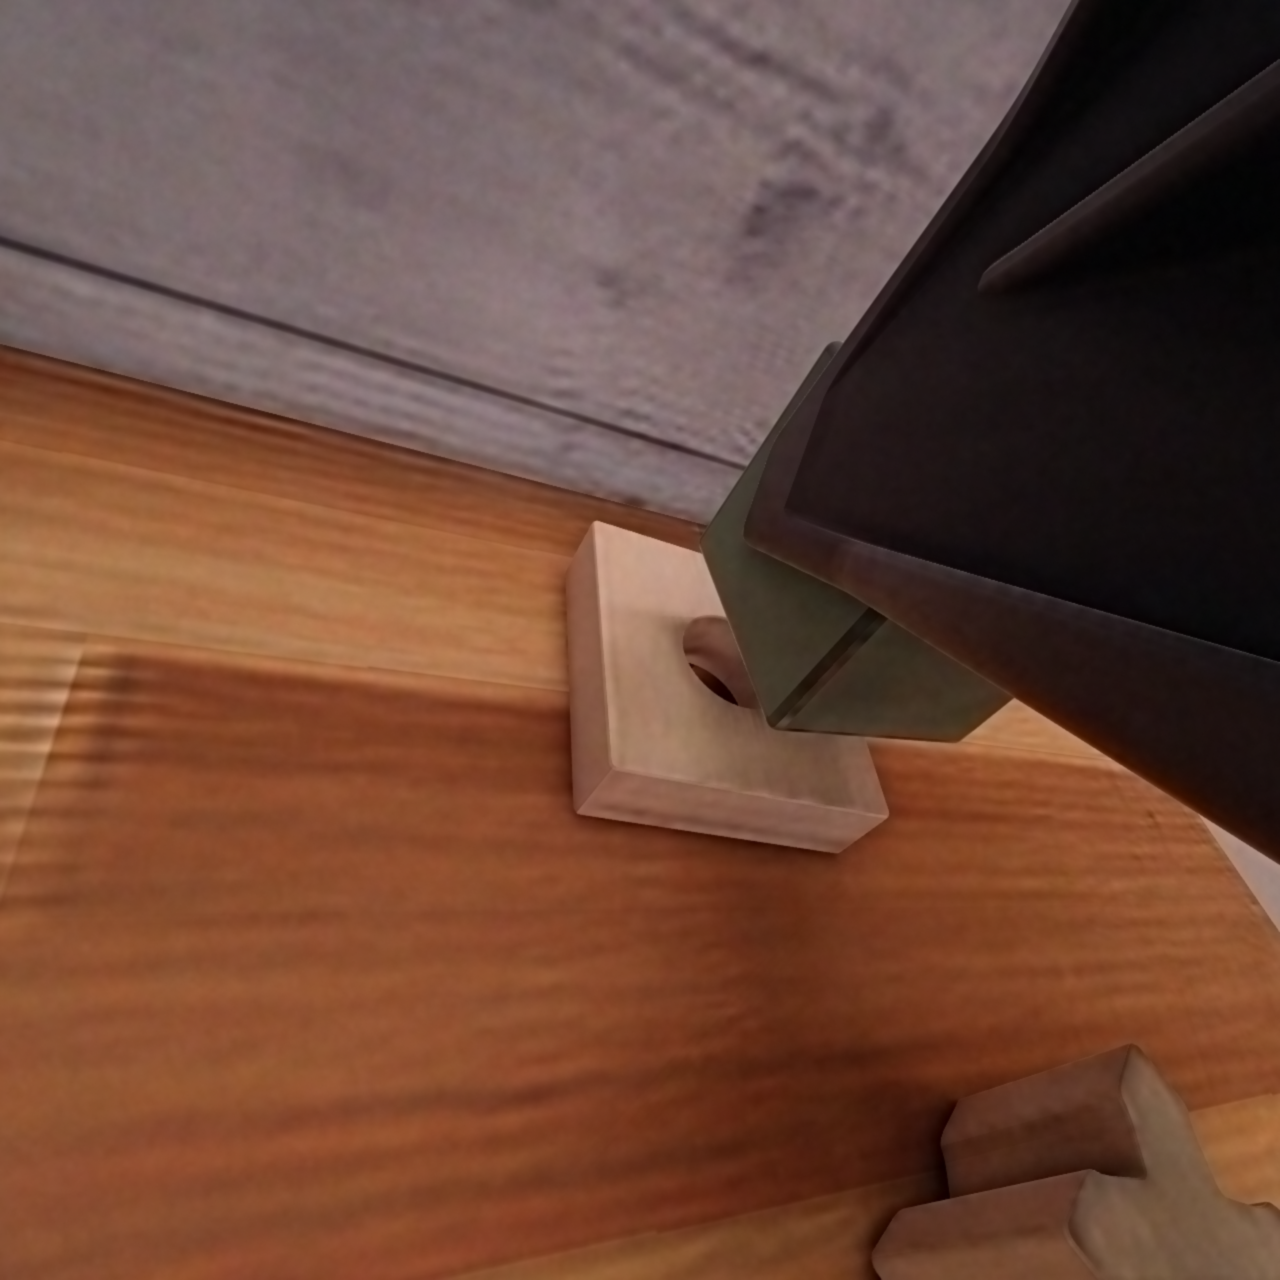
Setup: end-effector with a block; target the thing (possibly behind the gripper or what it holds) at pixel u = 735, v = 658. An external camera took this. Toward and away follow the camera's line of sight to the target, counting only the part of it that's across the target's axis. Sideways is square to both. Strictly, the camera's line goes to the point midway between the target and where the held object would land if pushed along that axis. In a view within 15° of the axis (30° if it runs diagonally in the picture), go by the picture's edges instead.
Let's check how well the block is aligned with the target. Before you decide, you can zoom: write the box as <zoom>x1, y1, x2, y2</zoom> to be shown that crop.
<zoom>460, 390, 1180, 1110</zoom>
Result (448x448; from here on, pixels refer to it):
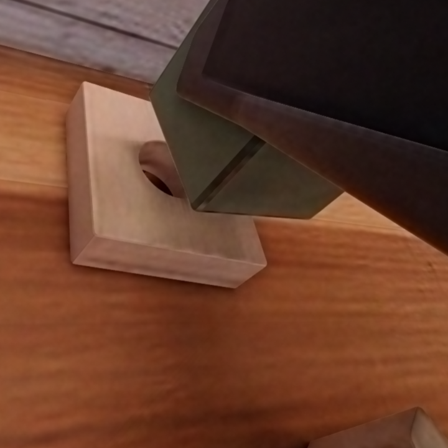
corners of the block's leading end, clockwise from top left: (144, 94), (251, 116), (310, 223), (190, 214)
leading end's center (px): (225, 157)
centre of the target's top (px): (171, 167)
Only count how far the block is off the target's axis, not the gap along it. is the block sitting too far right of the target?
yes
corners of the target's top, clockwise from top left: (82, 79), (222, 122), (271, 265), (94, 234)
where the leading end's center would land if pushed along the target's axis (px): (185, 199)
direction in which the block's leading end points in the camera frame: [-0.43, 0.63, 0.65]
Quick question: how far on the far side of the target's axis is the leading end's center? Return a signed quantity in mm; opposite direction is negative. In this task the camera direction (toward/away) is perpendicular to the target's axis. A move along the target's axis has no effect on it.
-5.3
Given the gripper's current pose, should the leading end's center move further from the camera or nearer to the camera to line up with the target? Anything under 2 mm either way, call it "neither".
further
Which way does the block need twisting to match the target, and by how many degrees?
Clockwise, 7.8°
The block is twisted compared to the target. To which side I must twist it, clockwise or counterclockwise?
Clockwise
